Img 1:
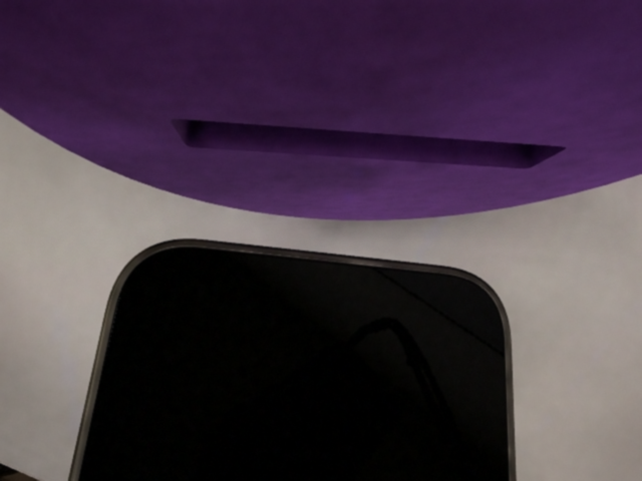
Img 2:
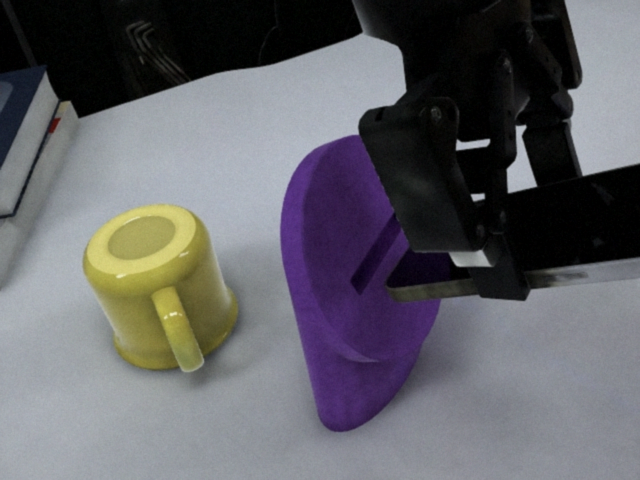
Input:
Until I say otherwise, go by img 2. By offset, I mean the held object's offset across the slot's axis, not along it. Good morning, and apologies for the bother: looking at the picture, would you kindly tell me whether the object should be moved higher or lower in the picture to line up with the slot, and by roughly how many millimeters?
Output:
Higher, by 8.0 mm
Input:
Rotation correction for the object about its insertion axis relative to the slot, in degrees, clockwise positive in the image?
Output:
-2
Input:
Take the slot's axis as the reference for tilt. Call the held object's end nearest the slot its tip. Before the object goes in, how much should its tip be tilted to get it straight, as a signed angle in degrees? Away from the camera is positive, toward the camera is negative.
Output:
-5°
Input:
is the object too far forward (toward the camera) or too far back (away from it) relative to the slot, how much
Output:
too far forward, 5.1 mm
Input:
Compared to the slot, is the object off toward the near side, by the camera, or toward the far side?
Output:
Toward the near side, 5.1 mm.
